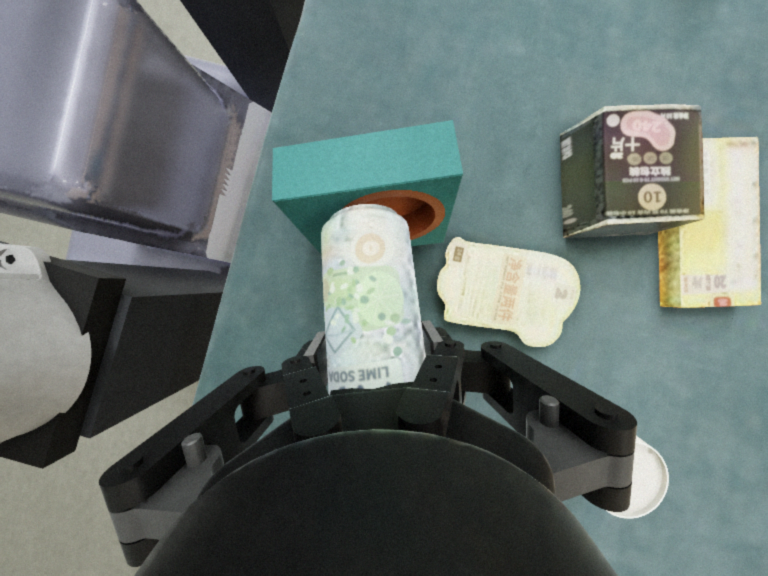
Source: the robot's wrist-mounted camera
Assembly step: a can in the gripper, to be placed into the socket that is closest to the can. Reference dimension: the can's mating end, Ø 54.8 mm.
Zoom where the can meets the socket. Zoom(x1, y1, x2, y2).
zoom(220, 130, 540, 450)
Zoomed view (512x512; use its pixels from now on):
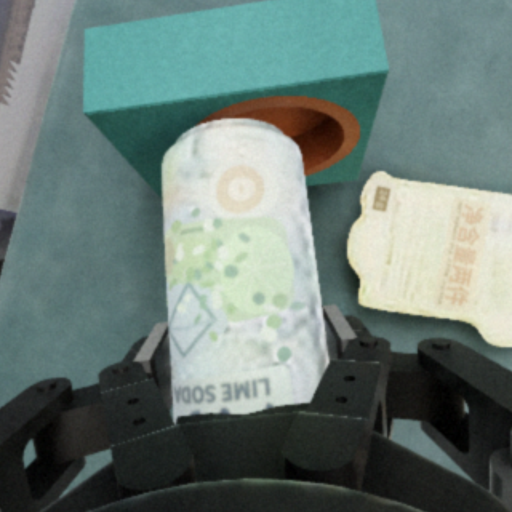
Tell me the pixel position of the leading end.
(231, 146)
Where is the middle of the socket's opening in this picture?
(272, 147)
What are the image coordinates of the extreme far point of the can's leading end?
(235, 170)
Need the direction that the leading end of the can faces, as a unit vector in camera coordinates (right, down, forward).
[-0.10, -0.97, 0.24]
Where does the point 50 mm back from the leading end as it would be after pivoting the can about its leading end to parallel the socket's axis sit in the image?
(240, 268)
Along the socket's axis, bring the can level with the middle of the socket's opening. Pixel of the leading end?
(230, 138)
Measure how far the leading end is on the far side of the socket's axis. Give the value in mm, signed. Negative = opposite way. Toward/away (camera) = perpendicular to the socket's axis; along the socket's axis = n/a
-10.9
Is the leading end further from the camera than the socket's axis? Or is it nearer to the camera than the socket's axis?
Nearer
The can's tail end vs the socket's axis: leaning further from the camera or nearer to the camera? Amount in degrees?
Further, 1°
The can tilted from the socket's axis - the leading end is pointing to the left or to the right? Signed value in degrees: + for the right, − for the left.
-1
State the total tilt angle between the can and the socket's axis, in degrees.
1°
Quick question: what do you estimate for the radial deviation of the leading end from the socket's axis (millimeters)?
20.2 mm
